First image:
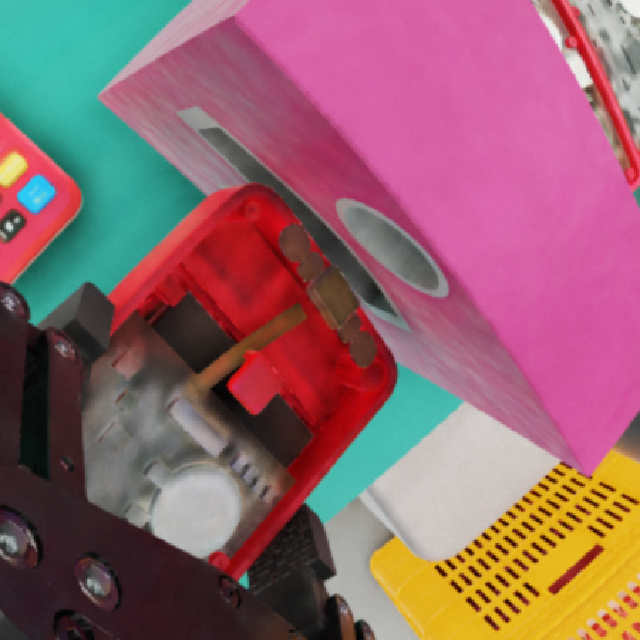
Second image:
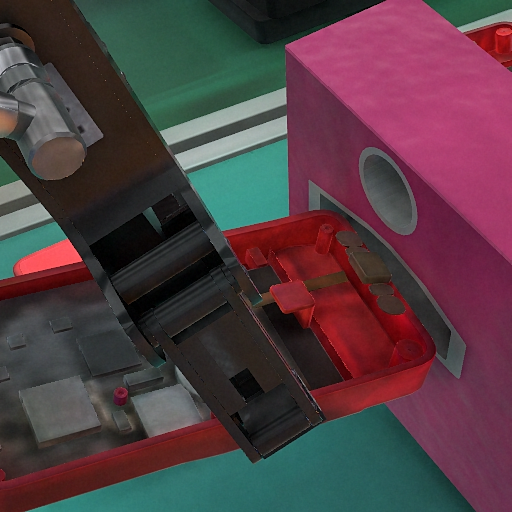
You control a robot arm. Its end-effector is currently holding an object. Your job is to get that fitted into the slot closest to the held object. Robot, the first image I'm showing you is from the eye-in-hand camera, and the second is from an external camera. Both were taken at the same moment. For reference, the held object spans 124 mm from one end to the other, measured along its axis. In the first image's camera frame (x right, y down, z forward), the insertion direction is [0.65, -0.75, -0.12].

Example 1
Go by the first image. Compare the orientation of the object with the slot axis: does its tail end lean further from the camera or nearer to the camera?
Nearer
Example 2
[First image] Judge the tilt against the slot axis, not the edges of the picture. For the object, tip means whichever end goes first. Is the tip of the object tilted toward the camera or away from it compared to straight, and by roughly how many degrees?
Away from the camera, 14°
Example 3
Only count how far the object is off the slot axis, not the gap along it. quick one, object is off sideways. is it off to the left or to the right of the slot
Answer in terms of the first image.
to the right
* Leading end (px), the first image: (330, 279)
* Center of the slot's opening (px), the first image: (310, 226)
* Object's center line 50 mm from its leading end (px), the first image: (181, 449)
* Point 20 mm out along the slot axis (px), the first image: (252, 293)
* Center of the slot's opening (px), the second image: (381, 267)
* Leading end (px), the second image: (385, 287)
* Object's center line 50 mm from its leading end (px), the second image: (224, 328)
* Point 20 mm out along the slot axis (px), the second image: (325, 297)
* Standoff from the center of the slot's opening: 6.3 mm
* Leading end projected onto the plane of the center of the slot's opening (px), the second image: (402, 277)
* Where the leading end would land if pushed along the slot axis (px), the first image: (348, 259)
